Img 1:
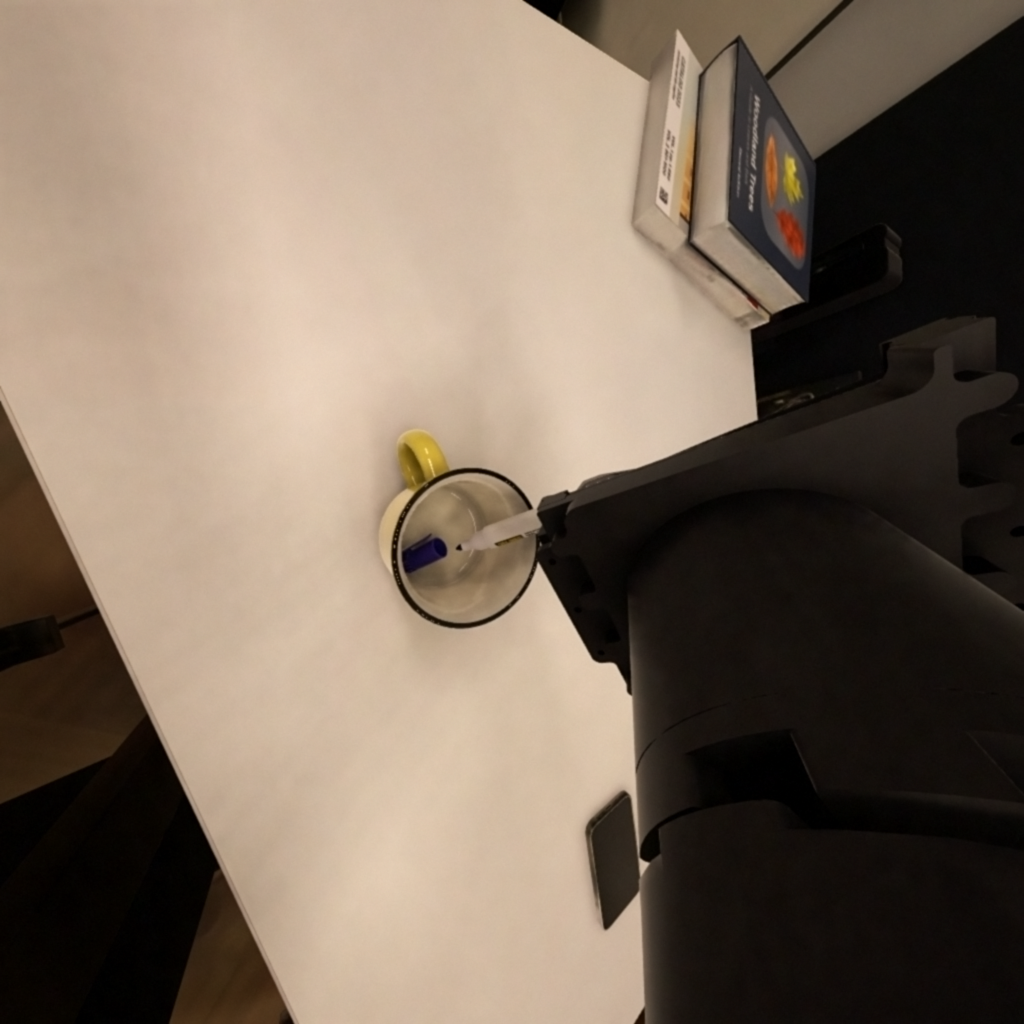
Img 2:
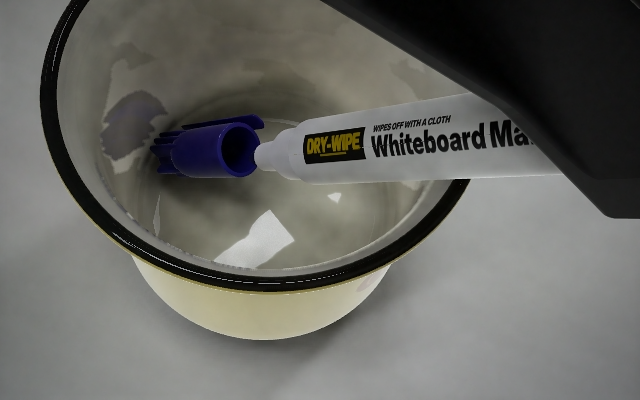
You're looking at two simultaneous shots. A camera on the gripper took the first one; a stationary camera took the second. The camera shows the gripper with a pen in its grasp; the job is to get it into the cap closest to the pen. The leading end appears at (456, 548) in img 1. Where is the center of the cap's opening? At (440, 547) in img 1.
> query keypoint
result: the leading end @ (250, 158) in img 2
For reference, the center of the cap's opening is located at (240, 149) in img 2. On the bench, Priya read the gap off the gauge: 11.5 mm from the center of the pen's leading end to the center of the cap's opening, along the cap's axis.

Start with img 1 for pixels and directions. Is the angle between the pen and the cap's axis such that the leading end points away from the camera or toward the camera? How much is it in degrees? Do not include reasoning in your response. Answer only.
Away, 4 degrees

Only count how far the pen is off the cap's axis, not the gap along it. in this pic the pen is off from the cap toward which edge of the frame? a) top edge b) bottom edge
b

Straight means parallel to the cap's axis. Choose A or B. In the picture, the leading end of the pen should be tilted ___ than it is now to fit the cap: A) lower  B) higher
A

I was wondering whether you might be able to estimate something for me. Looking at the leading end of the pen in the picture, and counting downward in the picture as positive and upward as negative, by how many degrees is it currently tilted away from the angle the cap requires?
-6°
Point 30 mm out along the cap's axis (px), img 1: (473, 530)
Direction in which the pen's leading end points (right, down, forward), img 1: [-0.84, 0.32, 0.43]
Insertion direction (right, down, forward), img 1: [-0.83, 0.42, 0.37]
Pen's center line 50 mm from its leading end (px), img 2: (378, 145)
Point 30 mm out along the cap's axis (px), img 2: (313, 143)
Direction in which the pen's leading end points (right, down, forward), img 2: [-0.61, 0.00, 0.80]
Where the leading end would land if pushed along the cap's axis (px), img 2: (225, 160)
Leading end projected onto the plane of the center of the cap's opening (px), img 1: (443, 555)
